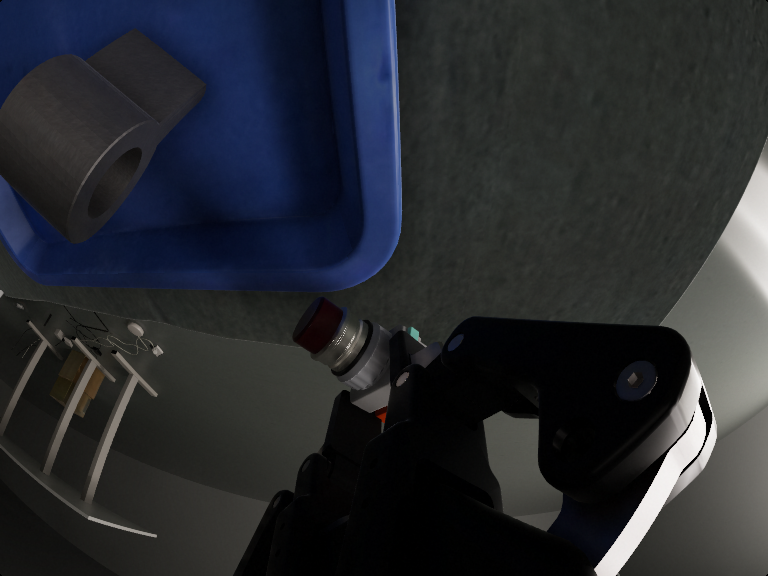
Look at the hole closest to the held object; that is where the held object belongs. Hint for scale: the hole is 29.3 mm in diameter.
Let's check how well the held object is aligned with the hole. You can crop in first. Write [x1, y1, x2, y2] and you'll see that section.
[10, 10, 440, 440]
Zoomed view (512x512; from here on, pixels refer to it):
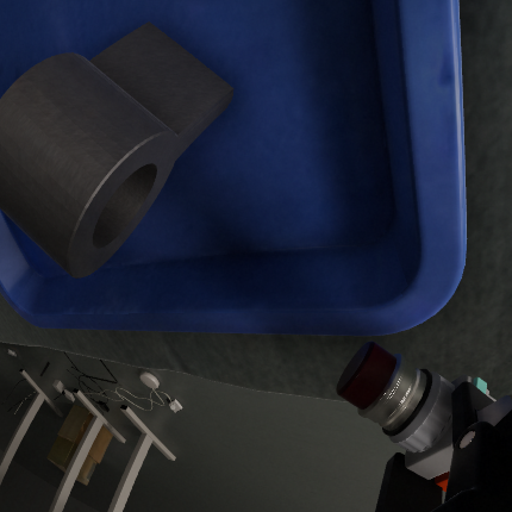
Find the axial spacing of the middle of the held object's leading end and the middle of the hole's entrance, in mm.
88
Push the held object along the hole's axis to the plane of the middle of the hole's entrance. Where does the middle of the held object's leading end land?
(129, 198)
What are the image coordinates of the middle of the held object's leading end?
(352, 365)
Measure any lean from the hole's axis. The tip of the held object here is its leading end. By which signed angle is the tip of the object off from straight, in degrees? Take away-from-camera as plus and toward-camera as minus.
+11°
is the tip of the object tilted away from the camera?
yes
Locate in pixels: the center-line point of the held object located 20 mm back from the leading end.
(401, 398)
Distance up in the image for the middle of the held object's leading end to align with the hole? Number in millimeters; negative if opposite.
-2
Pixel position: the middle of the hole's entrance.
(125, 206)
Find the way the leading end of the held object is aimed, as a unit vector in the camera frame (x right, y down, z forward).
[-0.75, -0.57, -0.32]
